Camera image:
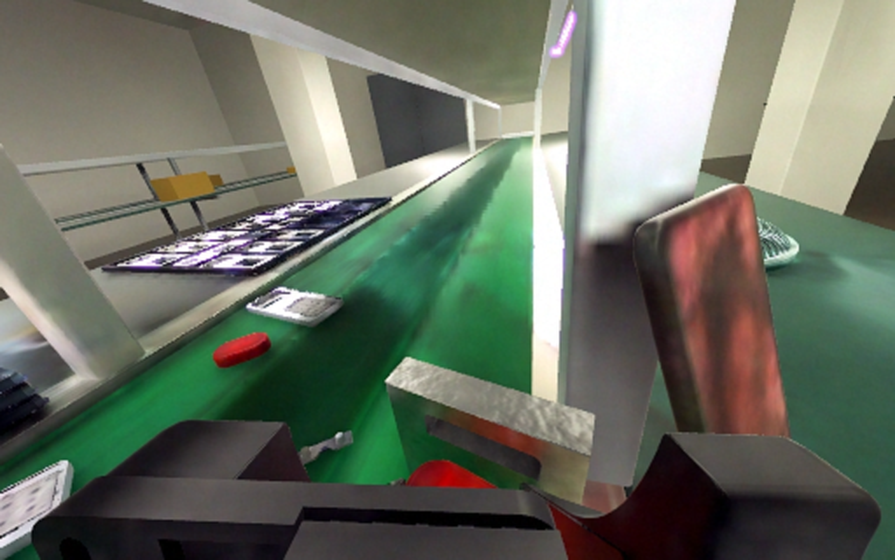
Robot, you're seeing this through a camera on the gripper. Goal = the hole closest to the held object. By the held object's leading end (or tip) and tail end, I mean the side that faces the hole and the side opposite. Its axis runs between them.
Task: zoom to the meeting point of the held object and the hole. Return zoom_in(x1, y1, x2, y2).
zoom_in(420, 360, 620, 560)
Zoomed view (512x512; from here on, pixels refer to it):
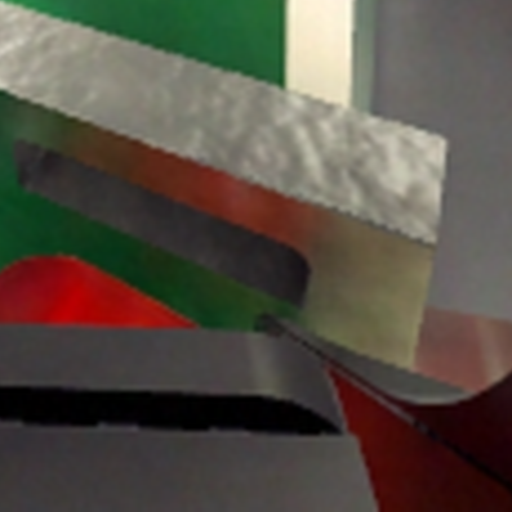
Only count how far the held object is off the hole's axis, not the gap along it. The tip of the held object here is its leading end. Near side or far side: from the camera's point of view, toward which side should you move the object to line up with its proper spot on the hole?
Near side
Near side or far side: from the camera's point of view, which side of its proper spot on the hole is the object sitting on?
Far side
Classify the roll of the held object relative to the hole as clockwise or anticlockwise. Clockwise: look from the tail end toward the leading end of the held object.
clockwise
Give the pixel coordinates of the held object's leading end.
(148, 310)
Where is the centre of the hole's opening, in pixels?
(148, 216)
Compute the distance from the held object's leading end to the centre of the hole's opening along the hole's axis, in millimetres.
9 mm
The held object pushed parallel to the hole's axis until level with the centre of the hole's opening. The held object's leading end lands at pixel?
(165, 267)
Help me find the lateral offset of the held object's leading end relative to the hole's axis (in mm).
14 mm
